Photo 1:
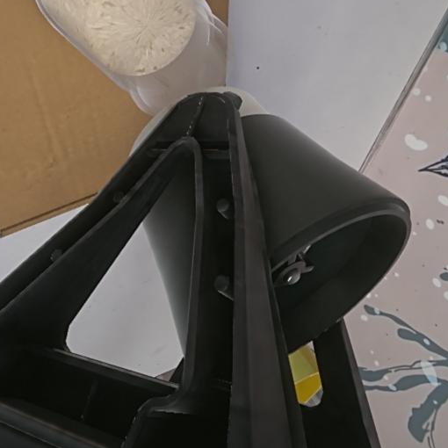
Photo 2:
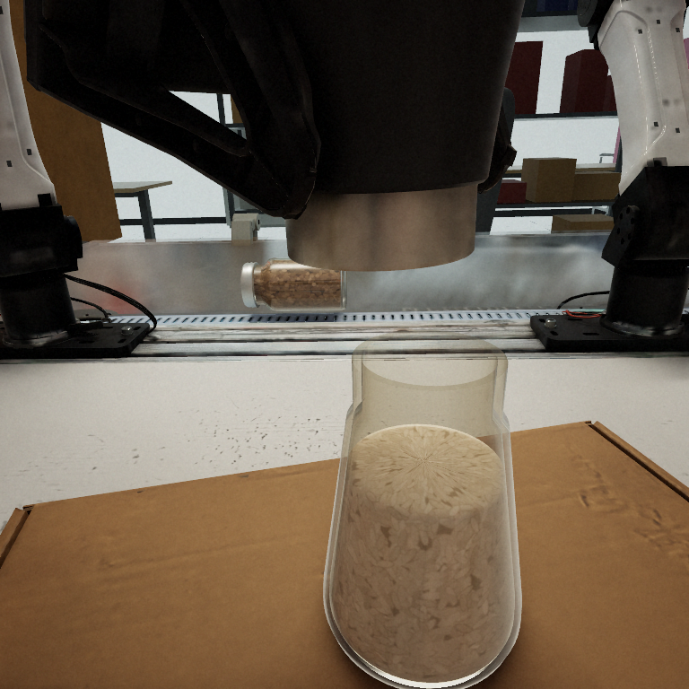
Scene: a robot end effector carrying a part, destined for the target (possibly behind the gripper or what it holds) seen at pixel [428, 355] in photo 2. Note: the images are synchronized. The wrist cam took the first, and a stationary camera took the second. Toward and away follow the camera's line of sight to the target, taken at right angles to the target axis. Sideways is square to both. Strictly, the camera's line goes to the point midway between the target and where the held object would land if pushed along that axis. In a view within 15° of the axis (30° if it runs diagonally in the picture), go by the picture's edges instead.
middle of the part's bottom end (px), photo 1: (197, 150)
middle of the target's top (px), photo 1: (184, 69)
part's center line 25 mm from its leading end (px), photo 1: (240, 207)
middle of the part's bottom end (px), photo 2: (379, 249)
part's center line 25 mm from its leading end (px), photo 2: (377, 144)
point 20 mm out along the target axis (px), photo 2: (430, 281)
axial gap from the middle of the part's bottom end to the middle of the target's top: 26.7 mm
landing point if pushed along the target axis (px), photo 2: (379, 347)
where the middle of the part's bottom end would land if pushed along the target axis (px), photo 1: (161, 102)

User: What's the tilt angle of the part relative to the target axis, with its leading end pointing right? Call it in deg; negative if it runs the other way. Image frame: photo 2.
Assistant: +1.0

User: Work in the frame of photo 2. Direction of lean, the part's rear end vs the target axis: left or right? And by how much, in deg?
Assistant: 1.0° left

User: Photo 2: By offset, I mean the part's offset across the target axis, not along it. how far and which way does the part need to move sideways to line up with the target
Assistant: 12.8 mm right

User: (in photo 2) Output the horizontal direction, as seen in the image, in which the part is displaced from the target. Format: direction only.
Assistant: left

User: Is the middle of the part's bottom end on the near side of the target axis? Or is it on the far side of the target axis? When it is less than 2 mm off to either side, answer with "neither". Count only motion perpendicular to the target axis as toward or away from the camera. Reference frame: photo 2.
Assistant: far side

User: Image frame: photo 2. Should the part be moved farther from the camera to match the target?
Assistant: No
